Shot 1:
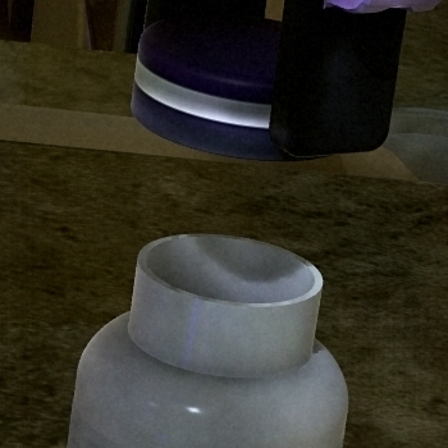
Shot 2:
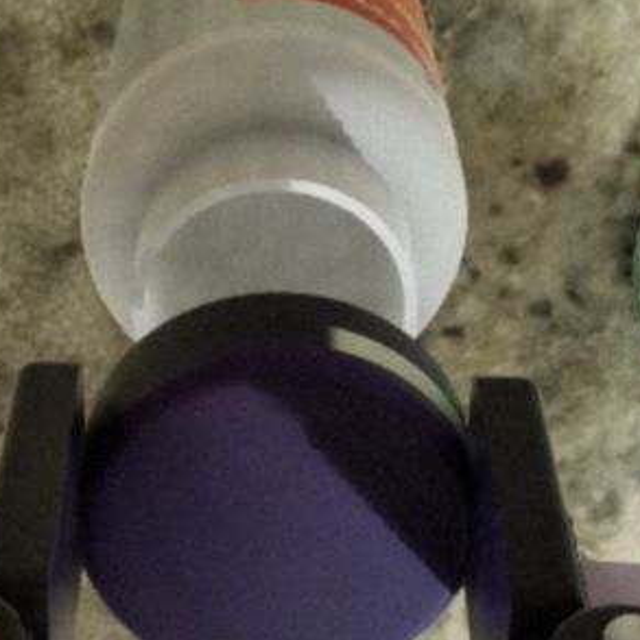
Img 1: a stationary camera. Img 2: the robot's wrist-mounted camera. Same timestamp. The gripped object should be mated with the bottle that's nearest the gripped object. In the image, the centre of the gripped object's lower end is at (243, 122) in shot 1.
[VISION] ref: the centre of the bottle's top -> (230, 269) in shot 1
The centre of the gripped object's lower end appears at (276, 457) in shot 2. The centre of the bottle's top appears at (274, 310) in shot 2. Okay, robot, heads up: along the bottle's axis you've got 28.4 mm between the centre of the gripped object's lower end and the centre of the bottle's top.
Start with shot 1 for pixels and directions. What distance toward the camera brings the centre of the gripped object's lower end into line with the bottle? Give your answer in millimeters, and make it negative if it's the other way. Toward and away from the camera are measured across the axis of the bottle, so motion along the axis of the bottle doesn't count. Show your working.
Shot 1: leading end at (243, 122), bottle at (230, 269)
Shot 2: leading end at (276, 457), bottle at (274, 310)
Let g be the gap along the axis, d the offset away from shot 1's camera, and s the offset to the right in shot 1
s ≈ -1.6 mm
In shot 1 it looks 25.9 mm out along the axis: 0.93 g + 0.37 d = 25.9
In shot 2 it looks 0.1 mm across the axis (right is positive): -0.8 d + 0.6 s = 0.1
Solving: g = 28.4 mm, d = -1.3 mm
Answer: -1.3
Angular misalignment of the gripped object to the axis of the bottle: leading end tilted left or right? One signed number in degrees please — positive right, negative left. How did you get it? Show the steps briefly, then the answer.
Leading end at (243, 122)
10 mm back along its center line: (250, 69)
If it were straight, that would be at (250, 69)
The difference has a component of 0.3 px left
At about 5.7 px/mm, that's 0.3 / 5.7 = 0.1 mm
Its tail end leans asin(0.1 / 10) = 1° that way, so its leading end points right
Answer: 1
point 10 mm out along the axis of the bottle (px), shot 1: (238, 218)
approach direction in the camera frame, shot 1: [-0.15, 0.92, 0.36]
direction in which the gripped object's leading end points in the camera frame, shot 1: [-0.15, 0.92, 0.37]
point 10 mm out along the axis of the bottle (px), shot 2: (274, 353)
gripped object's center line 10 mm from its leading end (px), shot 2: (277, 514)
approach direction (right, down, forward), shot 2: [0.01, -0.57, 0.82]
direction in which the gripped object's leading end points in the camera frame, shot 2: [0.01, -0.57, 0.82]
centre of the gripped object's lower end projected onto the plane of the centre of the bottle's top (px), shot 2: (275, 325)
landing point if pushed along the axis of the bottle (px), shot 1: (221, 270)
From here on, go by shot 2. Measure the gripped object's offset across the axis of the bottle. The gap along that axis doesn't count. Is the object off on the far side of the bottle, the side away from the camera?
Yes
